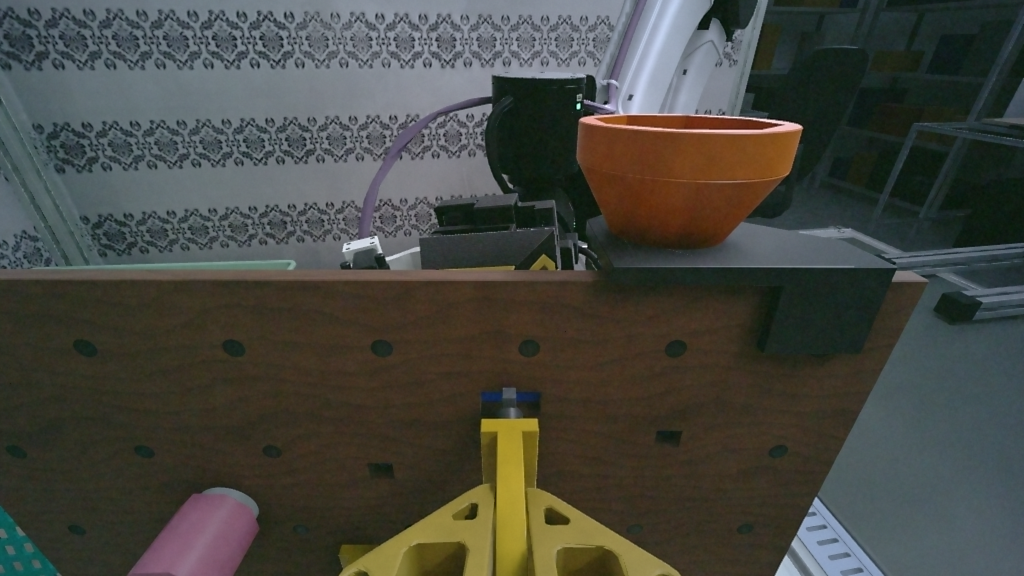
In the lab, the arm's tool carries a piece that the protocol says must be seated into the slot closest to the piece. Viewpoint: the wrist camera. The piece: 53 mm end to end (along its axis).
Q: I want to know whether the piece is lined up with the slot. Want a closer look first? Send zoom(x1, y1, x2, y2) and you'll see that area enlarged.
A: zoom(380, 316, 640, 576)
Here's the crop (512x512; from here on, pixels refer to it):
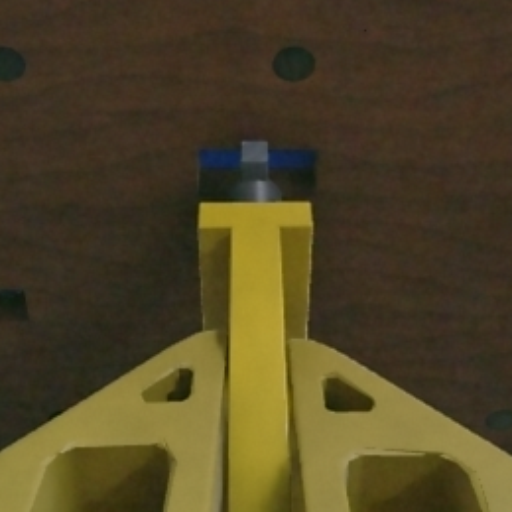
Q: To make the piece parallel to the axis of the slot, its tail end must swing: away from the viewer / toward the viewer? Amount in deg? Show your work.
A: Leading end at [253, 179]
30 mm back along its center line: [256, 372]
If it were straight, that would be at [253, 363]
The difference has a component of 9.7 px away from the viewer
At about 5.48 px/mm, that's 9.7 / 5.48 = 1.8 mm
Its tail end leans asin(1.8 / 30) = 3° that way, so its leading end points toward the viewer
So: 3° toward
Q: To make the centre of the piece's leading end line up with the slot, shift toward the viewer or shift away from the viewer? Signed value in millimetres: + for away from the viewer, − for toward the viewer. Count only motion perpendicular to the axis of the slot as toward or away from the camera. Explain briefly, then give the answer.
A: Leading end at [253, 179], slot at [257, 173]
Gap along the axis ≈ 1.1 mm
Pushed straight in, it lands at [253, 173]
Its miss has a component of 0.6 px away from the viewer
Scale that way ≈ 5.04 px/mm
Offset = 0.6 / 5.04 = 0.1 mm
So: -0.1
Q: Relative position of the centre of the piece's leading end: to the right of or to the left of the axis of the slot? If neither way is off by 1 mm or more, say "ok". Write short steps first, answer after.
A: Leading end at [253, 179], slot at [257, 173]
Gap along the axis ≈ 1.1 mm
Pushed straight in, it lands at [253, 173]
Its miss has a component of 3.3 px to the left
Scale that way ≈ 6.69 px/mm
Offset = 3.3 / 6.69 = 0.5 mm
So: ok
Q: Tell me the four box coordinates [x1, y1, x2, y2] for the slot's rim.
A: [196, 150, 317, 195]
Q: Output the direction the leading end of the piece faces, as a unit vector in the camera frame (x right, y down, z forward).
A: [-0.02, -0.52, 0.85]
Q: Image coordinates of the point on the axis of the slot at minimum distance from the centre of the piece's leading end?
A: [257, 178]
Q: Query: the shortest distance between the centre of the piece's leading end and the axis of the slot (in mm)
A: 0.5
